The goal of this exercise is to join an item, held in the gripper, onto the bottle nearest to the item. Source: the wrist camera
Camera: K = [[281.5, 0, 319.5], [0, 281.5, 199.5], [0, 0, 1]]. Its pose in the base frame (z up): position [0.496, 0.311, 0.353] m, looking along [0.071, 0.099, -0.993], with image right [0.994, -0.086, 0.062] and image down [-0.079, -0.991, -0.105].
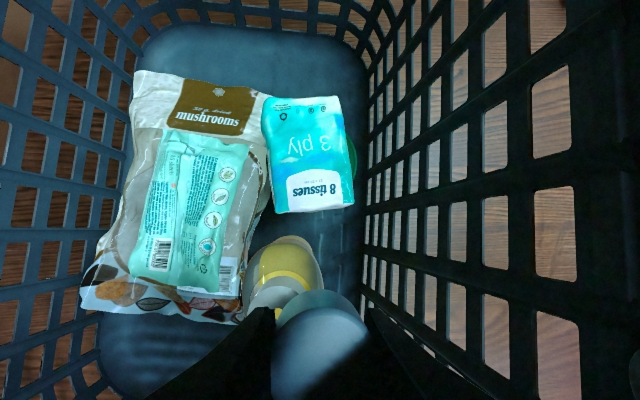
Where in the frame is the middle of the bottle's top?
x=277, y=317
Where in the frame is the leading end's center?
x=319, y=334
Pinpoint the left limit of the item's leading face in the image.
x=274, y=333
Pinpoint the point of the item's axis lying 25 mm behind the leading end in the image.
x=323, y=367
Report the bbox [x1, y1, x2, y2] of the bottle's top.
[246, 286, 308, 350]
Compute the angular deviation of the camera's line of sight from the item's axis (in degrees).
19°
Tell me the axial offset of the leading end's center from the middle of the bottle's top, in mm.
18.9 mm
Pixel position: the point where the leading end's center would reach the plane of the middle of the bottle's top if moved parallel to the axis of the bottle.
x=316, y=318
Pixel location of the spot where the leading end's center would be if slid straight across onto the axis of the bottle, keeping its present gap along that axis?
x=273, y=334
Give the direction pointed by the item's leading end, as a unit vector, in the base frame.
[0.01, -0.02, -1.00]
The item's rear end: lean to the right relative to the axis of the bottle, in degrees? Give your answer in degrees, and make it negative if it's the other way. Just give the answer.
-1
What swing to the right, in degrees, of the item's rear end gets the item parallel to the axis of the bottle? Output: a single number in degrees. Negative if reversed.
1
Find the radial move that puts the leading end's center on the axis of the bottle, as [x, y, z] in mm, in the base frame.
[-16.5, 2.0, 0.0]
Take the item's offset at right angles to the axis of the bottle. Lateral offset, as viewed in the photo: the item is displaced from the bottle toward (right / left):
Right
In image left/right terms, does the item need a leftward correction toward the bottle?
Yes
